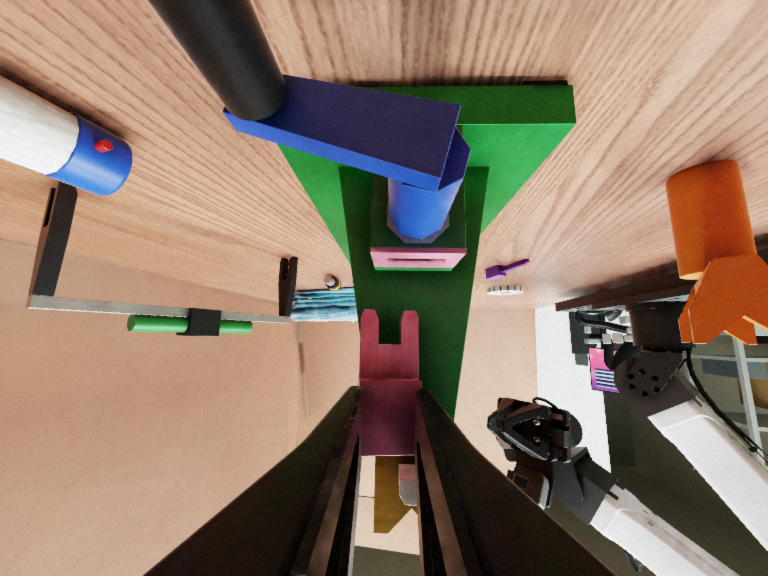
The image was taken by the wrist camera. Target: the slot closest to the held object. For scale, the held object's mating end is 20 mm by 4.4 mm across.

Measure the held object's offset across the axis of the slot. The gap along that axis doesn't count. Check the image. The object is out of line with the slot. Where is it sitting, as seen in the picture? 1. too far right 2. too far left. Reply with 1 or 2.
2
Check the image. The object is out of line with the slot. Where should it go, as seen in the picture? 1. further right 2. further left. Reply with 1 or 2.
1
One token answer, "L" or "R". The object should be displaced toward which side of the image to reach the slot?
R
